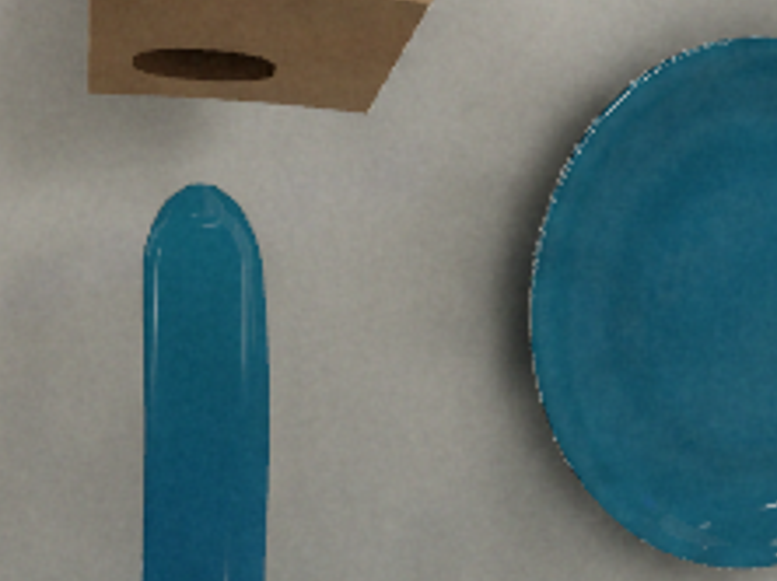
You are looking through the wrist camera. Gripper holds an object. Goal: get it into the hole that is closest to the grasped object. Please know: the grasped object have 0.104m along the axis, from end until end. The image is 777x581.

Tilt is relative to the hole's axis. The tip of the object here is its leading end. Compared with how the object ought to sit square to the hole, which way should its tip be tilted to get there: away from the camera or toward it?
Away from the camera

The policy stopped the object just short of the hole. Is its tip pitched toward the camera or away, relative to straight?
Its tip is pitched toward the camera.

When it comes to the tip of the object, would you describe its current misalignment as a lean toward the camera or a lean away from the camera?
Toward

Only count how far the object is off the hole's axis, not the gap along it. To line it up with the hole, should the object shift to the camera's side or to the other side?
the camera's side

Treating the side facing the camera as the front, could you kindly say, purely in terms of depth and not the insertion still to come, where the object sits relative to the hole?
Behind it

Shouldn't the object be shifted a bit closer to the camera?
Yes
